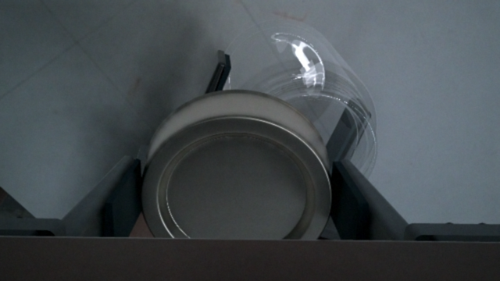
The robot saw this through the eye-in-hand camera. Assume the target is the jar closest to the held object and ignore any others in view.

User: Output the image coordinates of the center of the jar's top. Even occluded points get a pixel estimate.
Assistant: (309, 158)
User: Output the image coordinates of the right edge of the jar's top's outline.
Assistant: (378, 140)
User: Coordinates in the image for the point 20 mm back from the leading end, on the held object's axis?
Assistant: (236, 203)
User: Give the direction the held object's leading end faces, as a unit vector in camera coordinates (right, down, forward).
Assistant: [-0.01, -0.45, 0.89]
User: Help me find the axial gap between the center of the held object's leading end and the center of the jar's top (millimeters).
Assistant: 12.9 mm
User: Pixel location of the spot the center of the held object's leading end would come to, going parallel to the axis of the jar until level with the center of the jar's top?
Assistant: (235, 159)
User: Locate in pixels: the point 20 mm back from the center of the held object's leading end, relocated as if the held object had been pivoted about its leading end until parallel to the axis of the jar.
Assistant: (240, 203)
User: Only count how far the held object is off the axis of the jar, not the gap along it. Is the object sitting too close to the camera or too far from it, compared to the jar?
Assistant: Too close
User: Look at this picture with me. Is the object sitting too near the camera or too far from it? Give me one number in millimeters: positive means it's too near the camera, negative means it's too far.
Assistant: +8.5 mm
